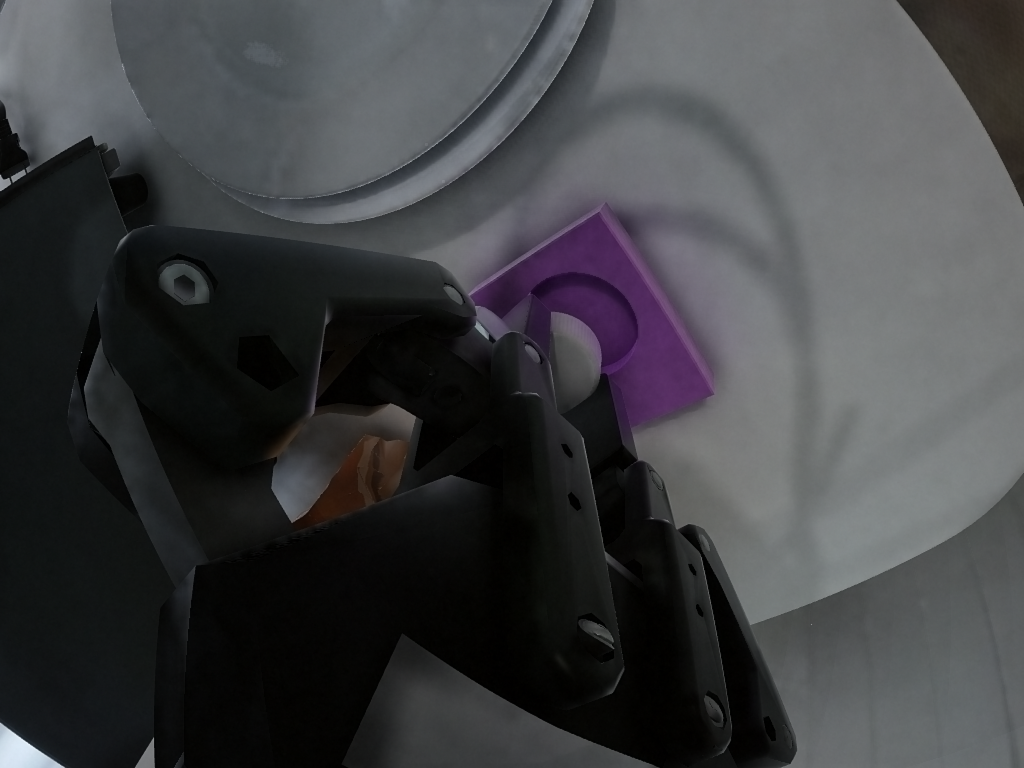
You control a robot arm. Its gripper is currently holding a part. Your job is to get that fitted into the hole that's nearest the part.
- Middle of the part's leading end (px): [550, 356]
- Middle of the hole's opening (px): [578, 328]
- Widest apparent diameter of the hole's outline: 120 px
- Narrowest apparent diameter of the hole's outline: 103 px
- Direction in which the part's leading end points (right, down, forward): [0.11, -0.56, 0.82]
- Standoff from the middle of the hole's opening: 4.8 mm
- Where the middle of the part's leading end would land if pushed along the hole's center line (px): [555, 348]
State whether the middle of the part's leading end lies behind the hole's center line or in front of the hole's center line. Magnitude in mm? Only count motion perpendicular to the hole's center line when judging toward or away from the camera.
Behind, 9.5 mm
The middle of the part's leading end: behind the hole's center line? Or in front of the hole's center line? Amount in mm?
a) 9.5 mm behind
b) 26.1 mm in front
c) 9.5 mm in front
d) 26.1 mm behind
a
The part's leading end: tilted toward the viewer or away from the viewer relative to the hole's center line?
Away
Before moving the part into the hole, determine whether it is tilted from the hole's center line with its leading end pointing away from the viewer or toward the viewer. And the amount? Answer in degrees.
Away, 5°
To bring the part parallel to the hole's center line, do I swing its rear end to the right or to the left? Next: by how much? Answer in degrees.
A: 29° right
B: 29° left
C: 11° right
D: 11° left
D
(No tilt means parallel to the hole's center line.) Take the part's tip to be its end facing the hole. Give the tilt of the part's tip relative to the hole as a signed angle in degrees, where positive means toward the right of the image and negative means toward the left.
-11°
